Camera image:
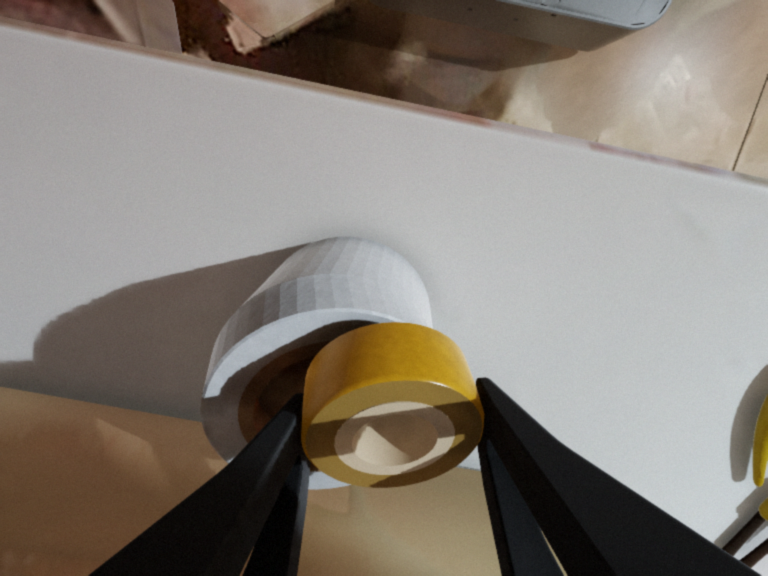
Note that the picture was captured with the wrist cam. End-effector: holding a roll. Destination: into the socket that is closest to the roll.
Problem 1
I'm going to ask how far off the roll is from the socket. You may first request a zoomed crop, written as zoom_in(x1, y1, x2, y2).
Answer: zoom_in(130, 30, 600, 500)
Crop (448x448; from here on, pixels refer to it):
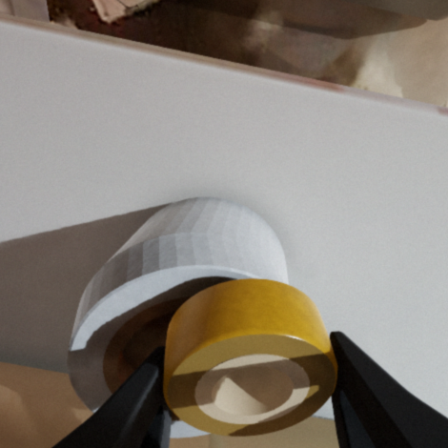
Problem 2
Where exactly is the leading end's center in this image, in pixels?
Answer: (245,333)
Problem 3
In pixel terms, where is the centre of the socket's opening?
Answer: (193,364)
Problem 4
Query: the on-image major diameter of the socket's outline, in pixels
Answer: 148
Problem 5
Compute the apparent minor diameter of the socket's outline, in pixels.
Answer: 103
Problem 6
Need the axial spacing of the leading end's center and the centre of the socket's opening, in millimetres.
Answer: 5.1
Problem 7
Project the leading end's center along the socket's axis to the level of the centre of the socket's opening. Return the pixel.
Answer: (241,321)
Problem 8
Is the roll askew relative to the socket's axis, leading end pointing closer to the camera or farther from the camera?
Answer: Closer
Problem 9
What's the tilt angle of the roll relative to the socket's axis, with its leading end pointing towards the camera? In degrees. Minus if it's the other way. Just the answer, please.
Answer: +5
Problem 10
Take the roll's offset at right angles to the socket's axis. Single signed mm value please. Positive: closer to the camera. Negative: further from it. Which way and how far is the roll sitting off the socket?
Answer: 13.2
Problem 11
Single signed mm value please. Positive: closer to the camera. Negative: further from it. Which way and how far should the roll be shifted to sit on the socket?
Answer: -13.2
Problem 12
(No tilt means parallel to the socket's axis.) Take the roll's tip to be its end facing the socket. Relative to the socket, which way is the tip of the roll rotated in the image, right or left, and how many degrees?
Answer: Right, 6 degrees
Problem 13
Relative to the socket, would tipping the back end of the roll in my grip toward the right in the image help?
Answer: Yes
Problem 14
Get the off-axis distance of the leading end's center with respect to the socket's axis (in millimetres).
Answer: 21.0
